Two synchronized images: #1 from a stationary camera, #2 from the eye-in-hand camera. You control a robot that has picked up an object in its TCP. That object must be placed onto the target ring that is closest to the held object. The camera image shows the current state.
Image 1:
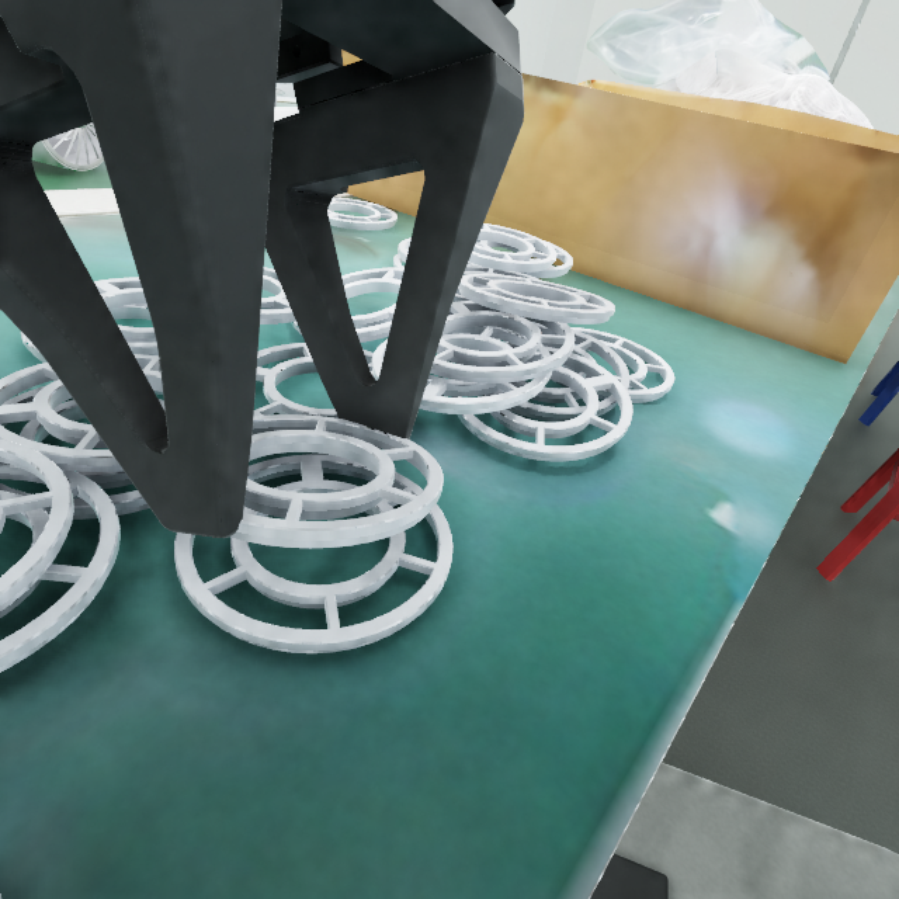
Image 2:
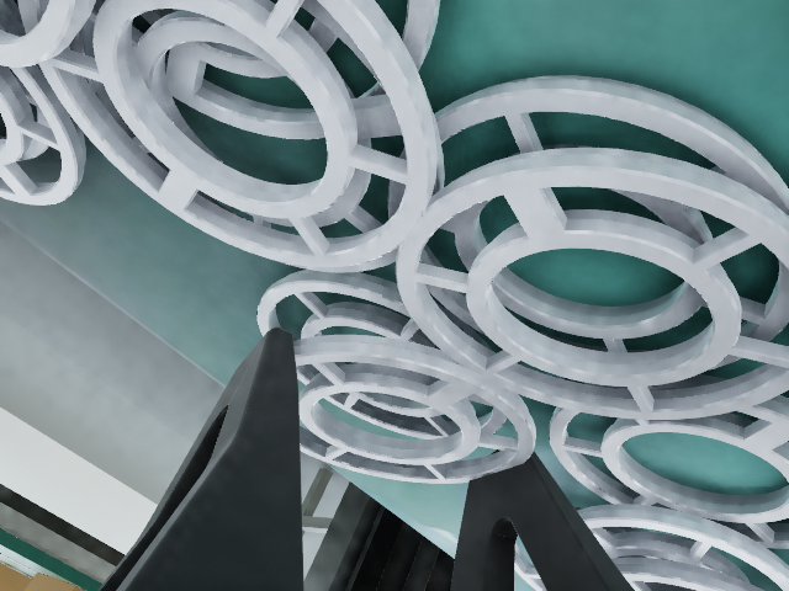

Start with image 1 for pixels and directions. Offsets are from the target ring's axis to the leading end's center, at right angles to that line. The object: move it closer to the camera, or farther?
Closer
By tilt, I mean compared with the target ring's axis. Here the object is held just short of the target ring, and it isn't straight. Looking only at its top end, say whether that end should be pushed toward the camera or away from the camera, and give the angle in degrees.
Toward the camera, 12°
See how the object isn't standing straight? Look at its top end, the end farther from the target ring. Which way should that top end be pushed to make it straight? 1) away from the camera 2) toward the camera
2
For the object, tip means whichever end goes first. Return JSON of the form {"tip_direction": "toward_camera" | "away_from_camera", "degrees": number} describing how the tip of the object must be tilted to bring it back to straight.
{"tip_direction": "away_from_camera", "degrees": 12}
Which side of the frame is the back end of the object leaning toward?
Right
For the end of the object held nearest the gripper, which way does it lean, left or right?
right
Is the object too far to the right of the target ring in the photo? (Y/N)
N
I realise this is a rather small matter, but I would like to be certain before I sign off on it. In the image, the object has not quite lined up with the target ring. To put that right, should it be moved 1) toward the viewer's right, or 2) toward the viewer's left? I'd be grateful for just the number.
1
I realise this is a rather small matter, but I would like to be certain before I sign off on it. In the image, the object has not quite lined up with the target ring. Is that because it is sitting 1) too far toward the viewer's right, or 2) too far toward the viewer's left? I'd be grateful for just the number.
2
